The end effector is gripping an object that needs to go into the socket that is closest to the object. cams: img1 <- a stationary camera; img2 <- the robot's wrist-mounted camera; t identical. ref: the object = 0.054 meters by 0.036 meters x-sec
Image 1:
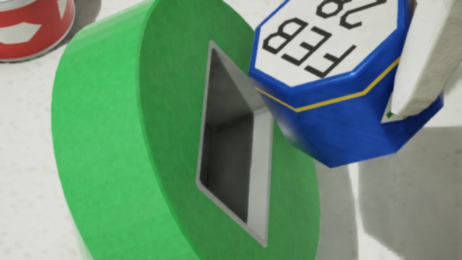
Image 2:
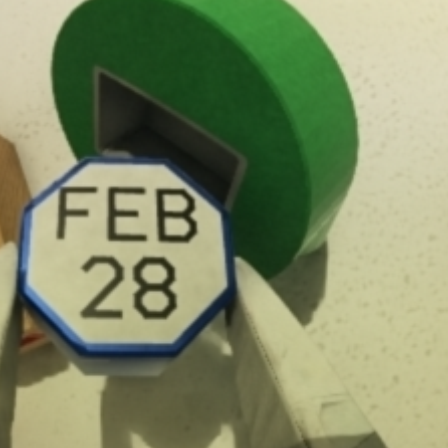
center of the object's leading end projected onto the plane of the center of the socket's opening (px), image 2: [208, 196]

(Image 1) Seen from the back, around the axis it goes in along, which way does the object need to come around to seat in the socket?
Counterclockwise

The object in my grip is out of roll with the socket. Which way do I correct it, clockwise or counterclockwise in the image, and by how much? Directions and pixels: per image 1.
Counterclockwise, by 7.4°.
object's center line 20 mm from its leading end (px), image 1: [327, 72]
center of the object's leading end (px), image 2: [187, 213]

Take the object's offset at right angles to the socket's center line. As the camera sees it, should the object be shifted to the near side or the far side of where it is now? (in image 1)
the near side
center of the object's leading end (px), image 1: [272, 87]

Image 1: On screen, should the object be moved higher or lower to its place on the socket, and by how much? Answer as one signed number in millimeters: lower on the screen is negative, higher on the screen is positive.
-13.2 mm

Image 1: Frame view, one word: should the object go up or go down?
down
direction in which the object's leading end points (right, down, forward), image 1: [-0.89, 0.23, 0.38]
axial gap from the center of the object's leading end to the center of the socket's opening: 10.3 mm
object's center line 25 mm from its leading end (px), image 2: [129, 267]
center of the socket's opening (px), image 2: [158, 153]
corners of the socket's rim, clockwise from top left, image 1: [212, 46], [271, 107], [264, 240], [199, 181]
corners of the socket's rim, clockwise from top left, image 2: [98, 70], [240, 159], [212, 236], [99, 151]

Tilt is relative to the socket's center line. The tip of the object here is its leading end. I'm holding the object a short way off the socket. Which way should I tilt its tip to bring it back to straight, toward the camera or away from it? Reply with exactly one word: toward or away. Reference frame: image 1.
away

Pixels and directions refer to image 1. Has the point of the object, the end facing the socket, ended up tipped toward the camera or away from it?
Toward the camera
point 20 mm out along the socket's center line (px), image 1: [290, 123]
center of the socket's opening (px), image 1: [237, 142]
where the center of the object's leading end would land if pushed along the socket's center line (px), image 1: [246, 96]

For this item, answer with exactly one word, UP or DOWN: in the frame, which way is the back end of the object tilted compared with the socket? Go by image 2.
DOWN

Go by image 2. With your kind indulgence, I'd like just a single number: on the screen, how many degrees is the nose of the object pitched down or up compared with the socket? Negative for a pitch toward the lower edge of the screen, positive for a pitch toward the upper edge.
+3.4°
